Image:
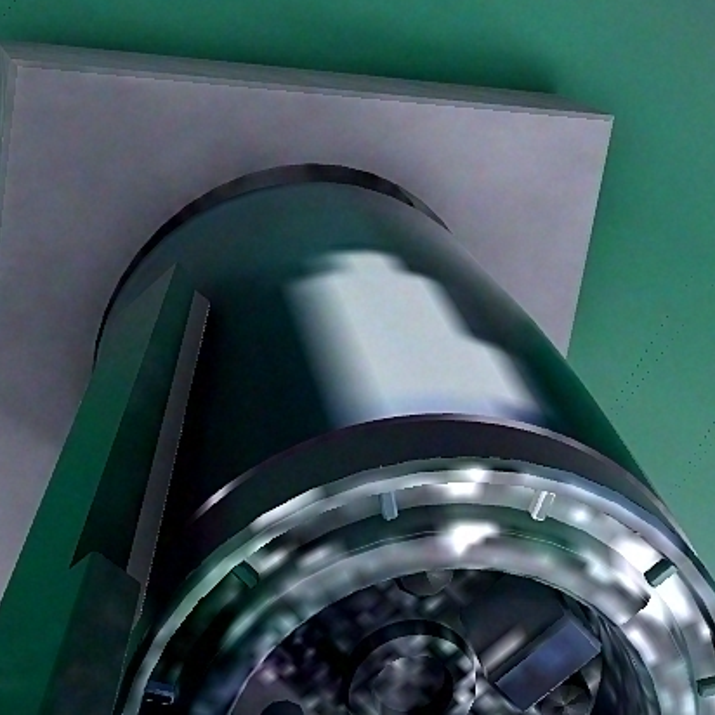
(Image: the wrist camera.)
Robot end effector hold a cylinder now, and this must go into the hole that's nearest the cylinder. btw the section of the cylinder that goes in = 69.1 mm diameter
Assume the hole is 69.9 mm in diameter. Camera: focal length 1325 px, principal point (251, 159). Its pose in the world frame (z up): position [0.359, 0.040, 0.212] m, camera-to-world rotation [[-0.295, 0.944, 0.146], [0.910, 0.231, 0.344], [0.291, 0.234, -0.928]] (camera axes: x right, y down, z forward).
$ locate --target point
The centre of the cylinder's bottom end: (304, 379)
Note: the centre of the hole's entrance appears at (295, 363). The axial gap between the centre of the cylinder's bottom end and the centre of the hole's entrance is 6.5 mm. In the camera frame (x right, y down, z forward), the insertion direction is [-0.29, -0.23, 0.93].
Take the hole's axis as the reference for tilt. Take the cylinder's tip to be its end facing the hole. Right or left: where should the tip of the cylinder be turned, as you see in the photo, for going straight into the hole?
left
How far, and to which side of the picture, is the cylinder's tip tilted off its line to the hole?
11° to the right
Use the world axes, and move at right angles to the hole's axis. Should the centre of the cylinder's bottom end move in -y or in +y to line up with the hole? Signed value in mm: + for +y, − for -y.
0.6
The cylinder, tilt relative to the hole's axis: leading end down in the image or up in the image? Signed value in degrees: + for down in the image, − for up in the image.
-1
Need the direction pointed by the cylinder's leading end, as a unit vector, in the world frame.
[-0.07, 0.17, -0.98]
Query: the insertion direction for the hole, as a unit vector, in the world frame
[0.00, 0.00, -1.00]
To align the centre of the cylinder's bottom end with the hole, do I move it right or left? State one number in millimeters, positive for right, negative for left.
0.7
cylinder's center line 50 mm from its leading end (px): (360, 541)
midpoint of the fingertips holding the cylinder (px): (369, 477)
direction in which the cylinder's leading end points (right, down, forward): [-0.11, -0.26, 0.96]
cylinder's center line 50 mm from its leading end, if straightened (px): (429, 527)
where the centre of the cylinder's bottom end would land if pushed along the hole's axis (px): (291, 364)
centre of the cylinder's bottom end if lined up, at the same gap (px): (308, 378)
